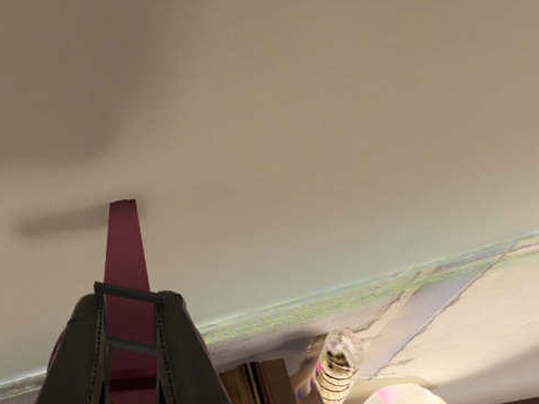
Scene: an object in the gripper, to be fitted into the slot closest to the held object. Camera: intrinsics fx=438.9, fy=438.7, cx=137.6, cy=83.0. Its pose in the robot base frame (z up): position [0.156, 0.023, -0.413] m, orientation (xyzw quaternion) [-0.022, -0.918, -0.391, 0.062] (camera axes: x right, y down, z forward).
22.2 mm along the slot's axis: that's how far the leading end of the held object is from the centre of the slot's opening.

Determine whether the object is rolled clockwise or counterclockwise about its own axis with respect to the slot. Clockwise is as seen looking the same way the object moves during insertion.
clockwise

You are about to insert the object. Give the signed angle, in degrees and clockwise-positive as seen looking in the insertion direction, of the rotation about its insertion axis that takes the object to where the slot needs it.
-16°

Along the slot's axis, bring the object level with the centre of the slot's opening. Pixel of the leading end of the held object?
(130, 370)

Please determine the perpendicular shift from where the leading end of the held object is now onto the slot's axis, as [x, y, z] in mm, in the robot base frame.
[0.4, 0.0, 1.9]

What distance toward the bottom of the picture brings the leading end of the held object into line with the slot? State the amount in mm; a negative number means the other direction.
+2

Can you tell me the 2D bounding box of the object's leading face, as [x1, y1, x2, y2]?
[98, 339, 163, 357]

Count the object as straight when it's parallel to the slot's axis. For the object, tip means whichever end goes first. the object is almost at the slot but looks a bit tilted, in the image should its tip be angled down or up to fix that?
its tip should be angled up.

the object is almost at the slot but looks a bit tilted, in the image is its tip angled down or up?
its tip is angled down.

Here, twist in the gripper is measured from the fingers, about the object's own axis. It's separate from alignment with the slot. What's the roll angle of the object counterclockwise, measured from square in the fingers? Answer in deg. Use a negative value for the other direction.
-14

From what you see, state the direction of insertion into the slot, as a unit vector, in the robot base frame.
[0.00, 1.00, 0.00]

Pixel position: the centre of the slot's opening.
(130, 379)

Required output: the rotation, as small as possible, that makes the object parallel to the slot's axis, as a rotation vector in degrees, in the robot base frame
[-18, 0, 1]

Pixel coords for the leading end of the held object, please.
(130, 347)

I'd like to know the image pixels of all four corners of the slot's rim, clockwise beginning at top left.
(94, 371), (164, 366), (166, 388), (94, 393)

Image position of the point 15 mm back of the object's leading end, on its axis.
(129, 302)

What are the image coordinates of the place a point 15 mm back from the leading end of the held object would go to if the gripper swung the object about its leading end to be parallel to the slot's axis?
(130, 327)

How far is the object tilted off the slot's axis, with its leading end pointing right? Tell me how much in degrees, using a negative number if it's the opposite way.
+1

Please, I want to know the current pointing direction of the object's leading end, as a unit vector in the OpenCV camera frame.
[0.01, 0.88, 0.47]

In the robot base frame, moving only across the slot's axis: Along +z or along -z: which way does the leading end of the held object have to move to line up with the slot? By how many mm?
+z, 2 mm
